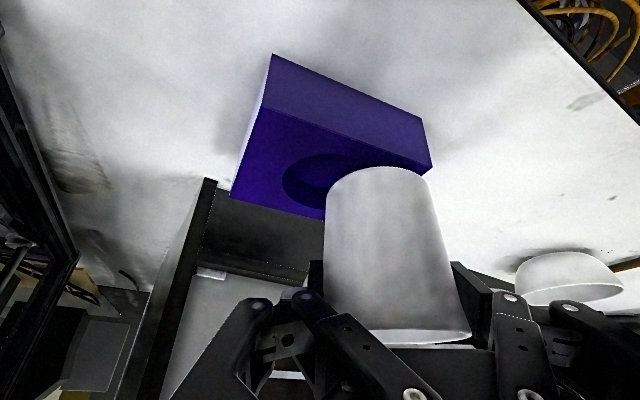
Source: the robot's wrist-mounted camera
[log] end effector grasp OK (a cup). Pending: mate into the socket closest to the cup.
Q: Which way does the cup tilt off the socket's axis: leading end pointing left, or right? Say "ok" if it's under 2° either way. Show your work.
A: Leading end at (376, 193)
50 mm back along its center line: (384, 272)
If it were straight, that would be at (383, 271)
The difference has a component of 1.5 px right
At about 1.89 px/mm, that's 1.5 / 1.89 = 0.8 mm
Its back end leans asin(0.8 / 50) = 1° that way, so its leading end points left
Answer: ok

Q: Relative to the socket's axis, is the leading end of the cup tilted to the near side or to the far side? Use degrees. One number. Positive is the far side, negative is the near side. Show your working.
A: Leading end at (376, 193)
50 mm back along its center line: (384, 272)
If it were straight, that would be at (383, 271)
The difference has a component of 0.8 px to the far side
At about 0.62 px/mm, that's 0.8 / 0.62 = 1.3 mm
Its back end leans asin(1.3 / 50) = 1° that way, so its leading end points to the near side
Answer: -1

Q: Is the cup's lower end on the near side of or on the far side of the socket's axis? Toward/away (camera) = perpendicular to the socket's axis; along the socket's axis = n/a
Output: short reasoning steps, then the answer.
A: Leading end at (376, 193), socket at (329, 185)
Gap along the axis ≈ 12.8 mm
Pushed straight in, it lands at (374, 177)
Its miss has a component of 6.5 px to the near side
Scale that way ≈ 0.88 px/mm
Offset = 6.5 / 0.88 = 7.4 mm
Answer: Near side

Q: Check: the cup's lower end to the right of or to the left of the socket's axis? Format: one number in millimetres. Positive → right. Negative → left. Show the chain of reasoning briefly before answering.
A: Leading end at (376, 193), socket at (329, 185)
Gap along the axis ≈ 12.8 mm
Pushed straight in, it lands at (374, 177)
Its miss has a component of 45.3 px right
Scale that way ≈ 1.5 px/mm
Offset = 45.3 / 1.5 = 30.2 mm
Answer: +30.2
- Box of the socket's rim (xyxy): [281, 153, 378, 210]
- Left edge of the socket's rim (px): (282, 187)
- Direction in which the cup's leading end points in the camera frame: [0.01, -0.86, 0.52]
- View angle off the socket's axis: 55°
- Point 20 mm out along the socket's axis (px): (329, 211)
